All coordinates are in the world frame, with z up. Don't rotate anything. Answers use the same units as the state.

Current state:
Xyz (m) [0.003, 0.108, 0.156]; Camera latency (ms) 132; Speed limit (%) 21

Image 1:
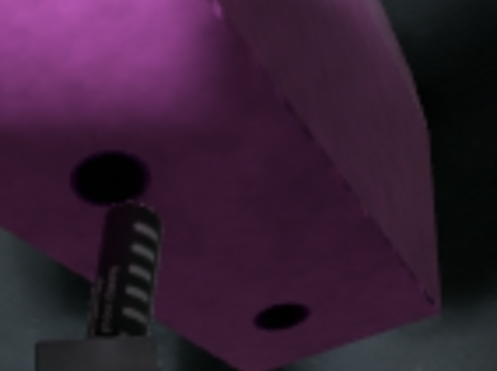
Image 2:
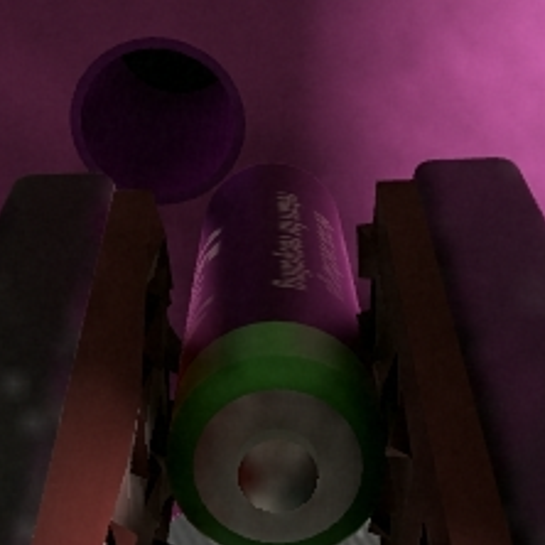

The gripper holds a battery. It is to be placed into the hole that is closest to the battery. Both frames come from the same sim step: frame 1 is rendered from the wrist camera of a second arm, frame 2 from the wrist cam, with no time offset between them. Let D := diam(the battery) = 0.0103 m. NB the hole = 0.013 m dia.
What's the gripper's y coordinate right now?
0.108
